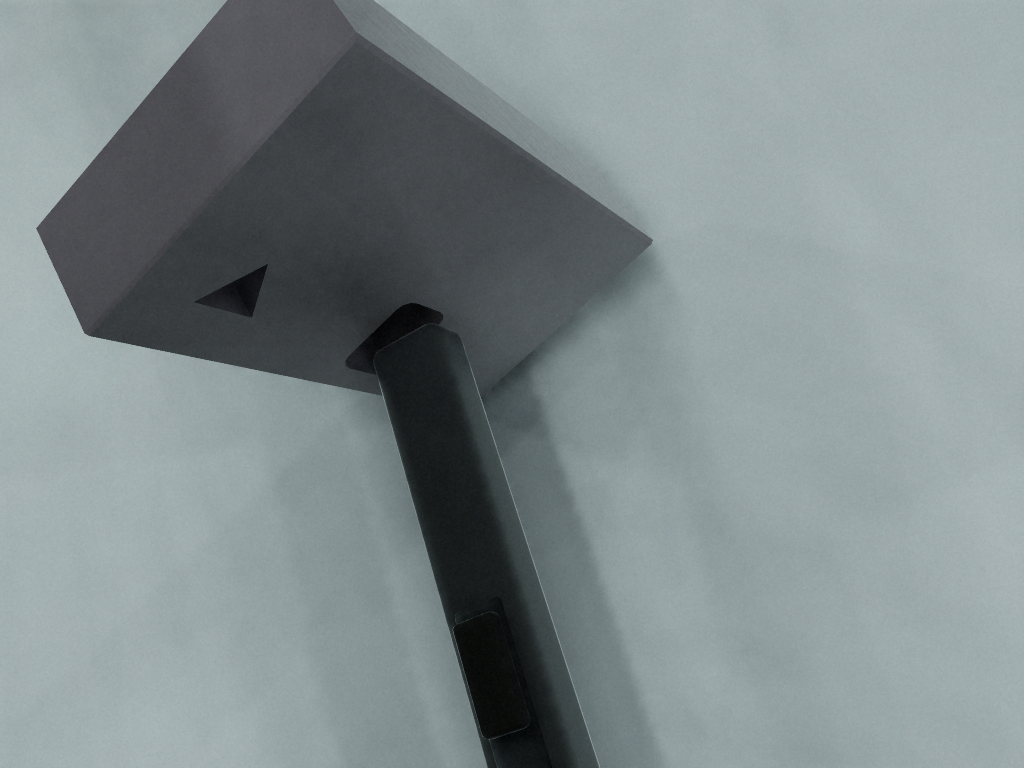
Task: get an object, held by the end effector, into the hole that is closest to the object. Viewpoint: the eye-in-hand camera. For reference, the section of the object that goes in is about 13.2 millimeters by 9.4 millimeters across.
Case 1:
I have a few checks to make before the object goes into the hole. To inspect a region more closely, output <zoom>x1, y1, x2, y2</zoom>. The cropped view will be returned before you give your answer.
<zoom>150, 150, 600, 600</zoom>
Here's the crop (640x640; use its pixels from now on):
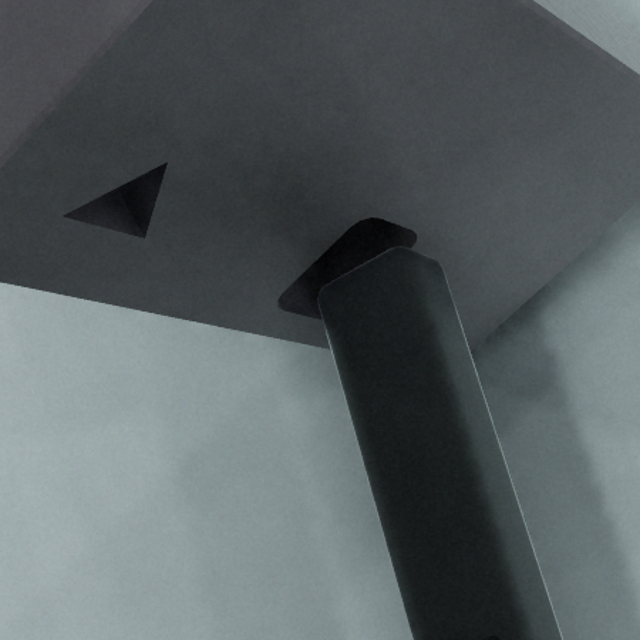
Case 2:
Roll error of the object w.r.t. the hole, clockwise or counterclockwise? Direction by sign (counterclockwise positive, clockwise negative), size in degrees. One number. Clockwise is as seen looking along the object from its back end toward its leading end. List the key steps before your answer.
Across its leading end, its midline runs from [332, 296] to [421, 244]
Matched to the hole, that would run from [332, 296] to [421, 244]
So it's rolled about 0°
Answer: 0
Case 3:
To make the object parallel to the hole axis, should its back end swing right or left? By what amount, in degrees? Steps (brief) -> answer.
Leading end at [376, 271]
30 mm back along its center line: [450, 519]
If it were straight, that would be at [512, 486]
The difference has a component of 70.2 px left
At about 9.62 px/mm, that's 70.2 / 9.62 = 7.3 mm
Its back end leans asin(7.3 / 30) = 14° that way, so its leading end points right
Answer: 14° right
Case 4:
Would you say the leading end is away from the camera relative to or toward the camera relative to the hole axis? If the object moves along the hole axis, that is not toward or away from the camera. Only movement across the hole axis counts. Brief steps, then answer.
Leading end at [376, 271], hole at [348, 270]
Gap along the axis ≈ 3.6 mm
Pushed straight in, it lands at [361, 247]
Its miss has a component of 12.7 px toward the camera
Scale that way ≈ 4.33 px/mm
Offset = 12.7 / 4.33 = 2.9 mm
Answer: toward
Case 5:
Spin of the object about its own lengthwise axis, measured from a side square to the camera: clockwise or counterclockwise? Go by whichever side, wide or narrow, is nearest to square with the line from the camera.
counterclockwise
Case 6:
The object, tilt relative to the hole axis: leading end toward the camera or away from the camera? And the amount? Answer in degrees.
3° toward
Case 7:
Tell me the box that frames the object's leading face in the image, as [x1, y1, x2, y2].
[314, 238, 435, 301]
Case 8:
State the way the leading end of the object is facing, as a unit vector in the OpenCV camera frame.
[-0.30, -0.88, 0.36]
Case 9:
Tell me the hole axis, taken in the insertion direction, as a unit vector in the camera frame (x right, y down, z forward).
[-0.51, -0.76, 0.40]
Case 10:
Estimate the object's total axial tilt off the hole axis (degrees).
14
